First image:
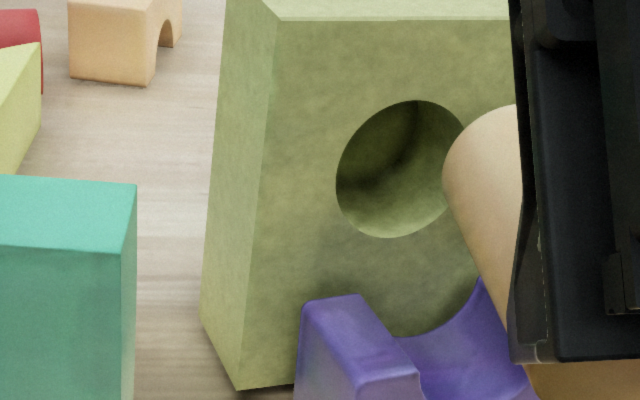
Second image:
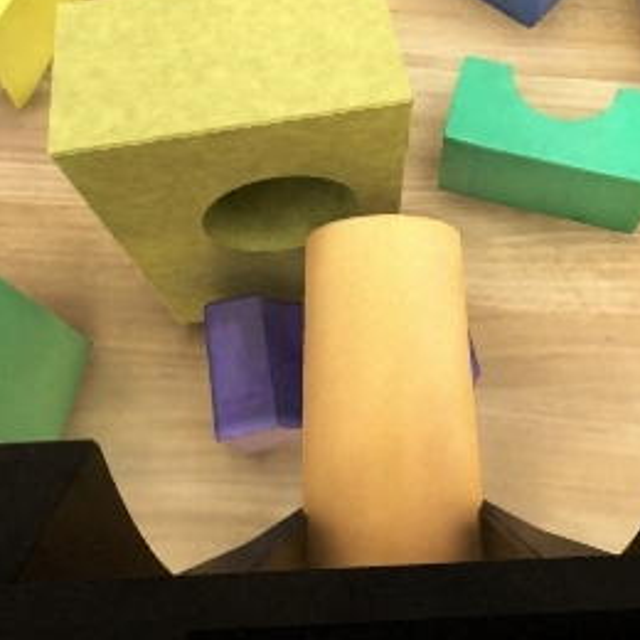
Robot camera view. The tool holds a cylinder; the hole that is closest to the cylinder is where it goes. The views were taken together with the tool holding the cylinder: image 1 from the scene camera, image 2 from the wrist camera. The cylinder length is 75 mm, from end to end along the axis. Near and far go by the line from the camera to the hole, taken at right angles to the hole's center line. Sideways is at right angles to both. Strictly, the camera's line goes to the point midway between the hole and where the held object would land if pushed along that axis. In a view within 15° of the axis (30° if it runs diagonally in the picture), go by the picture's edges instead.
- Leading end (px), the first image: (507, 165)
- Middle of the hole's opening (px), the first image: (403, 171)
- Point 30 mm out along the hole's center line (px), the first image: (451, 222)
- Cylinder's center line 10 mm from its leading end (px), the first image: (519, 186)
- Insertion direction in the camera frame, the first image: [-0.36, -0.46, 0.81]
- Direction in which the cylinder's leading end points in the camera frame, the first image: [-0.17, -0.58, 0.80]
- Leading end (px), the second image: (382, 238)
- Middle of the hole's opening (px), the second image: (281, 217)
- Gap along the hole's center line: 1.43 cm
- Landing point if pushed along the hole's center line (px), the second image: (371, 188)
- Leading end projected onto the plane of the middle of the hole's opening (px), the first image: (483, 143)
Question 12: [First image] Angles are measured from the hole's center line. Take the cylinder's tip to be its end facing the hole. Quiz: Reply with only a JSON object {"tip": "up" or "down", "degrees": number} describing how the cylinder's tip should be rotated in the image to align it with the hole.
{"tip": "down", "degrees": 12.3}
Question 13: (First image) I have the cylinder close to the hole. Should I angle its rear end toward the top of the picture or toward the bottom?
Top
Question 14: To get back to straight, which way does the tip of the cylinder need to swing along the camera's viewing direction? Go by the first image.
Toward the camera
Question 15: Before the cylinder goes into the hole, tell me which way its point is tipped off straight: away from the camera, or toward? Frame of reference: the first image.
Away
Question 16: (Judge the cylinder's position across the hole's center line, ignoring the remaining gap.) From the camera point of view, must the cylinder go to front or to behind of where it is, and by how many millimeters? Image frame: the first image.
To front, 13.6 mm
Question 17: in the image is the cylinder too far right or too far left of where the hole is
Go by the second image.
too far right
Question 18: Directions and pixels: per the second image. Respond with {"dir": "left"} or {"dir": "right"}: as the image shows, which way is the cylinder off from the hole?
{"dir": "right"}
